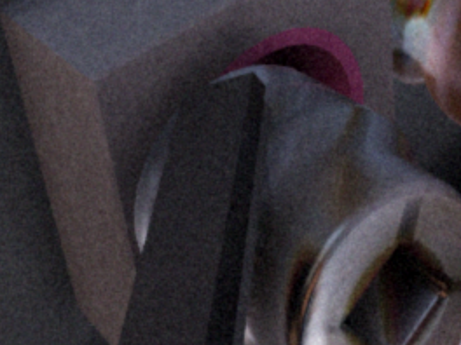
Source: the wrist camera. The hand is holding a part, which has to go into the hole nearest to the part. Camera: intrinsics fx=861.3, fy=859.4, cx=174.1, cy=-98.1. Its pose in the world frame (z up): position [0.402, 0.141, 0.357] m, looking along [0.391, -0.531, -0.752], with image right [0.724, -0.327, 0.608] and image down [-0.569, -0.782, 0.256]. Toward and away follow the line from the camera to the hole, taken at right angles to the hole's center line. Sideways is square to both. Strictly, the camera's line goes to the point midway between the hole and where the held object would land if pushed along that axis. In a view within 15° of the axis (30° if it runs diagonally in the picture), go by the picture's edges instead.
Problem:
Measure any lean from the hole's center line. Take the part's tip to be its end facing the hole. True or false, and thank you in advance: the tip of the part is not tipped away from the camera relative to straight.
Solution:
False

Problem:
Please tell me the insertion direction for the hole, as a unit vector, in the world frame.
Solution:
[0.00, 0.00, -1.00]

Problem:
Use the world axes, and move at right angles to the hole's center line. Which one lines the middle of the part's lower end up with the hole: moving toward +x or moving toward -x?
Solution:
+x

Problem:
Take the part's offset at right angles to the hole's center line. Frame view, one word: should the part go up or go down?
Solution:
up

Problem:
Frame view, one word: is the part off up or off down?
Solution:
down

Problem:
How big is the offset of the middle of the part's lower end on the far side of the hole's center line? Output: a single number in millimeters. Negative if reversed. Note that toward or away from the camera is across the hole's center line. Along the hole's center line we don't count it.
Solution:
-11

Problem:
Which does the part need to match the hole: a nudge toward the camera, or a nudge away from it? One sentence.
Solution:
It needs a nudge away from the camera.

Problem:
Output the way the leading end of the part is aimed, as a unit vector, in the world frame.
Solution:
[0.08, -0.17, -0.98]
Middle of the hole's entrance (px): [271, 155]
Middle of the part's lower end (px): [242, 181]
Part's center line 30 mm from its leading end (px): [358, 274]
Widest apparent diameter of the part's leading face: 254 px
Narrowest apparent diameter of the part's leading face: 186 px
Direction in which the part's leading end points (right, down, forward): [-0.48, -0.16, 0.86]
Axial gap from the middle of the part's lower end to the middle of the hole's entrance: 5 mm
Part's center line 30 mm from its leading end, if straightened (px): [379, 283]
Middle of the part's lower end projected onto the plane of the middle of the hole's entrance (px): [222, 166]
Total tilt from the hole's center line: 11 degrees
